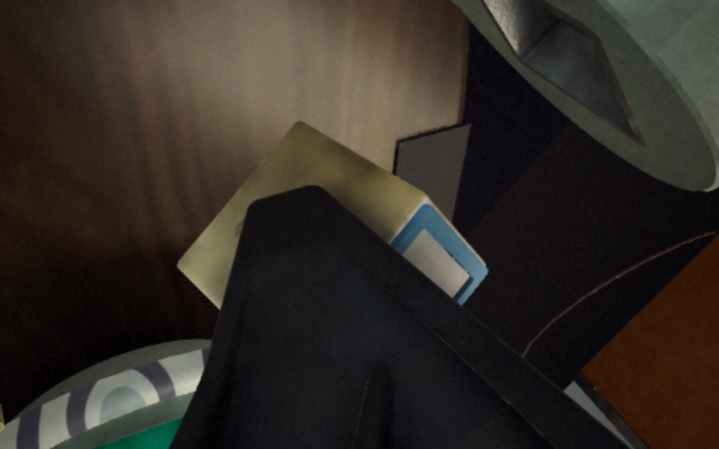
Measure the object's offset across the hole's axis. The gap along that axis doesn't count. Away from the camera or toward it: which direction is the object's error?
Toward the camera.
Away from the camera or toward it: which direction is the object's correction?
Away from the camera.
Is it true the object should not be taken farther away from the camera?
No
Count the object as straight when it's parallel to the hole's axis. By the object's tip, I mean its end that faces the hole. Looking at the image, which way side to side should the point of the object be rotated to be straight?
Right
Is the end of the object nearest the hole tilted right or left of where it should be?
left
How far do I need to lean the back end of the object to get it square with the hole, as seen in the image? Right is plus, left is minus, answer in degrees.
-8°
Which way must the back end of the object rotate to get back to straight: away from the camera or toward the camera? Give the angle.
Away from the camera, 11°
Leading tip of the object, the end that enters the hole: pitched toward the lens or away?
Away
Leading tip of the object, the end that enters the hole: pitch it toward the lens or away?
Toward the lens
